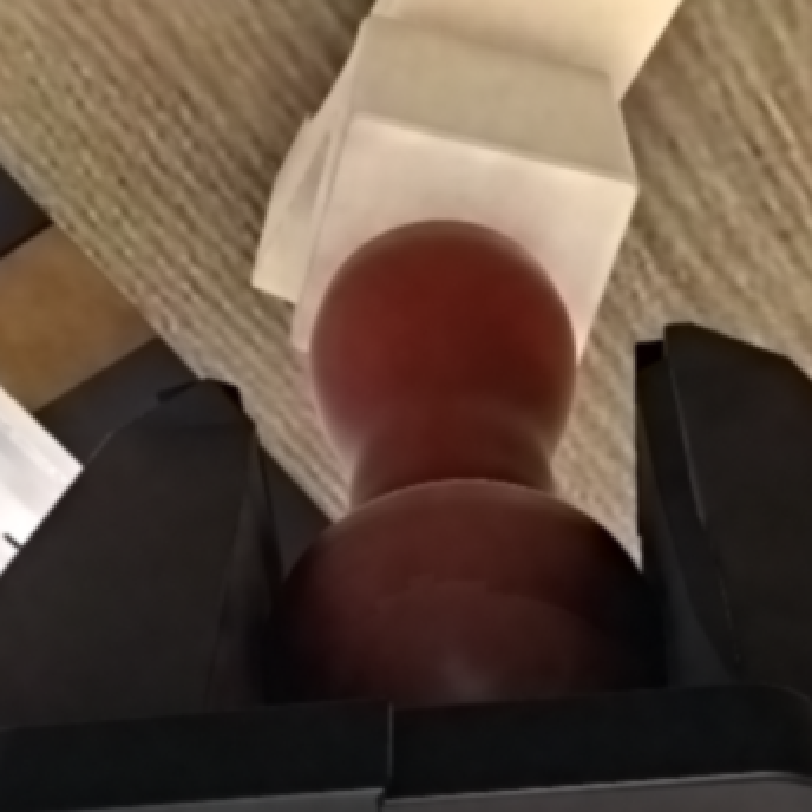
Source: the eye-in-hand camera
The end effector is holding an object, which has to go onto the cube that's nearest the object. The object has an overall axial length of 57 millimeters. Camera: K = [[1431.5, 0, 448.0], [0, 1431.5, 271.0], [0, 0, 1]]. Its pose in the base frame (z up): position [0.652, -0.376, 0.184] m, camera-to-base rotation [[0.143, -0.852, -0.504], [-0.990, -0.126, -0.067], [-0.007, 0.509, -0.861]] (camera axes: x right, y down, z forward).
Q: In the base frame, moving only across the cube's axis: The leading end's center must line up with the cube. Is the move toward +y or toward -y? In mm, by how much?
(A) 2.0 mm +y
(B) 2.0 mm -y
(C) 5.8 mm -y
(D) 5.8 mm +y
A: B
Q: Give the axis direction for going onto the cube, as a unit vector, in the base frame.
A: [0.00, 0.00, -1.00]
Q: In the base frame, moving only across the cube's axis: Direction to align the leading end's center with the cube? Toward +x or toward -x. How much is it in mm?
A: +x, 1.3 mm
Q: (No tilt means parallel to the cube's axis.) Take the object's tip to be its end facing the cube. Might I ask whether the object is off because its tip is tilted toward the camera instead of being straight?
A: No
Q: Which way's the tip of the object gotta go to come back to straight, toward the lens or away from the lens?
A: Toward
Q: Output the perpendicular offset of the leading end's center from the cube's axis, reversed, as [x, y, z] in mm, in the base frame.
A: [1.3, -2.0, 0.0]
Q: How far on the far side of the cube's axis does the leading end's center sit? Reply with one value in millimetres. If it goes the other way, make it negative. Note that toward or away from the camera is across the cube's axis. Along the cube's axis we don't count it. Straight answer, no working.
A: 1.0
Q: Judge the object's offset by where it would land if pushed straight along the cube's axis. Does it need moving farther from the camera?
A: No.
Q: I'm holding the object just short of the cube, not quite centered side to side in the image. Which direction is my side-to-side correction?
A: Rightward.
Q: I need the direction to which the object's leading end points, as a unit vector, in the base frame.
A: [-0.06, 0.04, -1.00]
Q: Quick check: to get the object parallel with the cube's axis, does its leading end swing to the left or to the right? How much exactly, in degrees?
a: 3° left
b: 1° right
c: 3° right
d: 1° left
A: c
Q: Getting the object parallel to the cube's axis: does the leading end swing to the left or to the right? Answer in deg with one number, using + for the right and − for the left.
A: 3
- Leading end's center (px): (440, 325)
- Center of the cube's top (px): (461, 273)
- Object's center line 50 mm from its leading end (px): (467, 701)
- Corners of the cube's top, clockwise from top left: (348, 111), (650, 187), (562, 416), (285, 353)
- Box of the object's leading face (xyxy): [316, 214, 562, 428]
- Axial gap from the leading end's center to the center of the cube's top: 8.4 mm
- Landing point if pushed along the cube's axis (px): (441, 281)
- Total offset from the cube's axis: 2.4 mm
